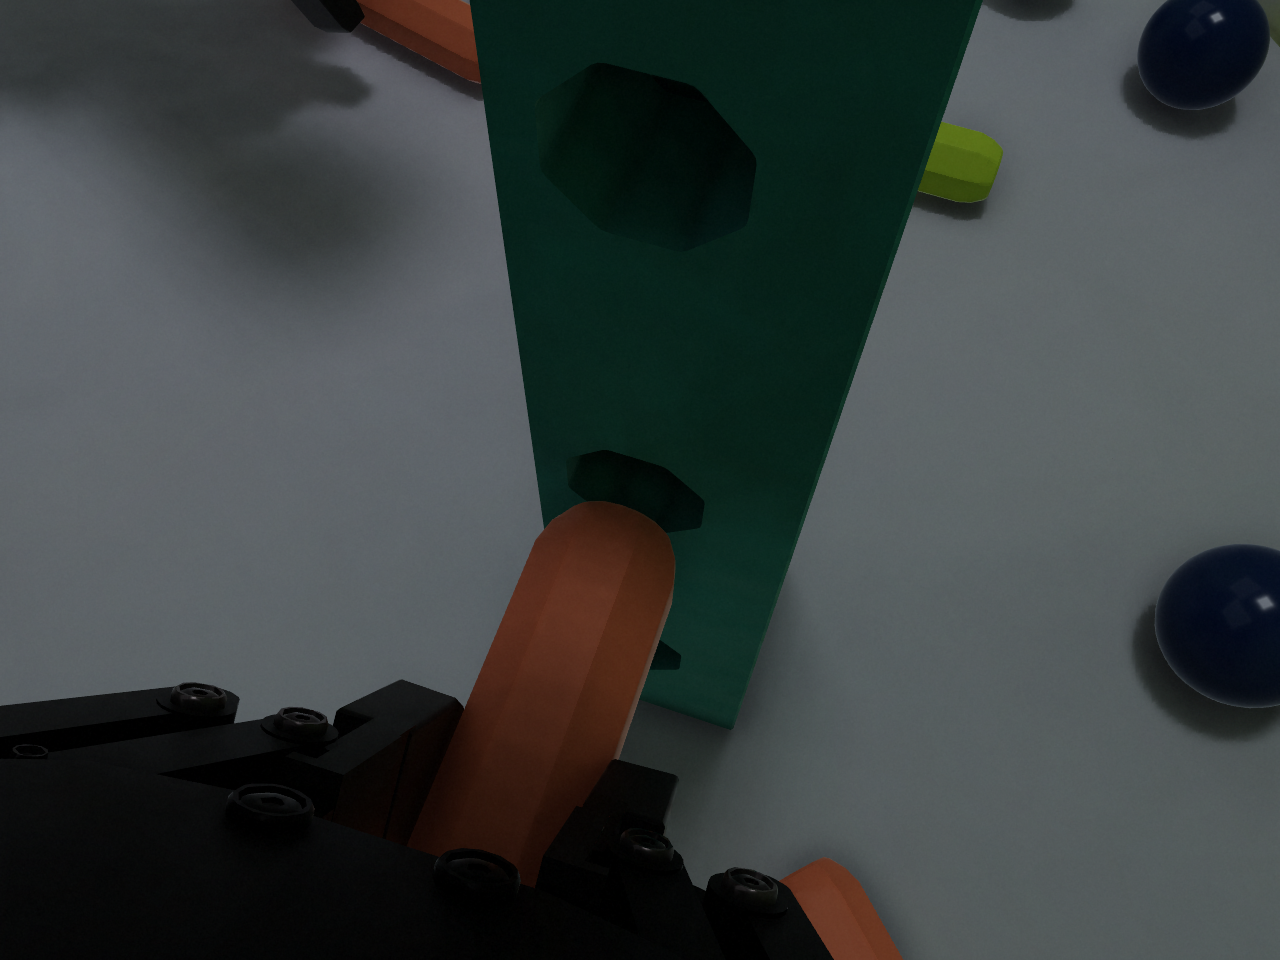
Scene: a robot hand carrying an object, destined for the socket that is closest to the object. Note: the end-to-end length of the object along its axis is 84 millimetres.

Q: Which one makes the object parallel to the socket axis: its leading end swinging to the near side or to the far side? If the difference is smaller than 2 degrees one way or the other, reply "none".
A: none
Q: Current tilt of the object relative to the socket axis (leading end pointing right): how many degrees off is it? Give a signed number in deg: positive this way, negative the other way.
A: -0.2
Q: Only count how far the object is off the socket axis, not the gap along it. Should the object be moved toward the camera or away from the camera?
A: away from the camera
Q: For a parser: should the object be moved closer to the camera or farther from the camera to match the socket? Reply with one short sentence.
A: It should be moved farther from the camera.
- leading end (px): (621, 527)
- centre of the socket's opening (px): (634, 493)
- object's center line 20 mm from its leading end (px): (569, 663)
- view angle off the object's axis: 65.7 degrees
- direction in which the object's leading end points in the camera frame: [0.32, -0.83, 0.45]
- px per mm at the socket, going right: 7.2
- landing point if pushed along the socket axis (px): (637, 485)
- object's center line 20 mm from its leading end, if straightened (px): (569, 663)
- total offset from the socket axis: 3 mm
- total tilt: 0.3 degrees
